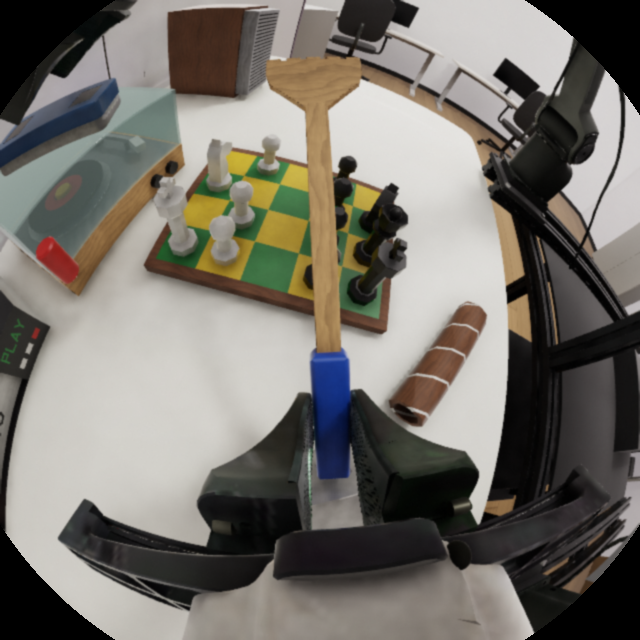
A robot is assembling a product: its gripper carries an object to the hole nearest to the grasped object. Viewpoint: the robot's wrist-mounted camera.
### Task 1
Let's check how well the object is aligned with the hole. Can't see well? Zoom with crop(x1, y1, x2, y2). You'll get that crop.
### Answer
crop(210, 360, 400, 550)
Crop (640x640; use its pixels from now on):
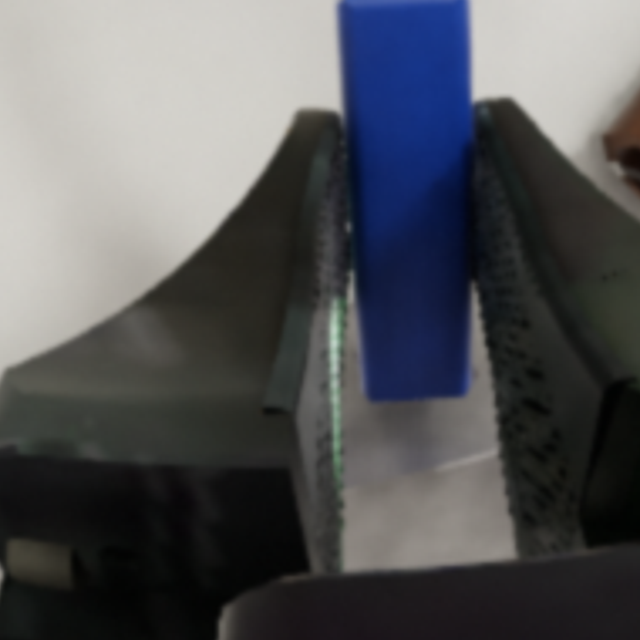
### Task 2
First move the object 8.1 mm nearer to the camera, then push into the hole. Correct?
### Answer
Not yet. That move goes the wrong way. Turn the object 16° anticlockwise, as seen from its back end. Move the object 8.1 mm further from the camera. Then slide it straight in.
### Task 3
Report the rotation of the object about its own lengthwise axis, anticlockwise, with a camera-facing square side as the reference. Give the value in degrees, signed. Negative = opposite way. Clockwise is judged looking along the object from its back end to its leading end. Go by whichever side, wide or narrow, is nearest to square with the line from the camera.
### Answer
2
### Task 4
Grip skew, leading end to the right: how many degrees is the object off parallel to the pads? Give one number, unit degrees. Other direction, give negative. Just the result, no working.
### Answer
0
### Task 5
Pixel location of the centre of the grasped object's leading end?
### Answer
(414, 376)
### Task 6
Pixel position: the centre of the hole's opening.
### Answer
(415, 365)
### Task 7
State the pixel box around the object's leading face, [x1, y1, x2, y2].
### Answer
[367, 344, 466, 409]
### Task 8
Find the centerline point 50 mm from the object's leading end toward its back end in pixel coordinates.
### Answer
(404, 82)
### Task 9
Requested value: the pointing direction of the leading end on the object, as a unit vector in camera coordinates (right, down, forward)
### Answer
[0.05, 0.99, 0.16]
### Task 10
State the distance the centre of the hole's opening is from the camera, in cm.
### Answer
15.0 cm
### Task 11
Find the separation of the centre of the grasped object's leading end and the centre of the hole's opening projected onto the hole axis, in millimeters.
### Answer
5.1 mm
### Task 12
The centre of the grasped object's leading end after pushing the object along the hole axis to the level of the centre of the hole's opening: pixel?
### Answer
(415, 398)
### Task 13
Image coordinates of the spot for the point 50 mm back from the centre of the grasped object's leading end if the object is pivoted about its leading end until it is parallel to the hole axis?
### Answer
(409, 85)
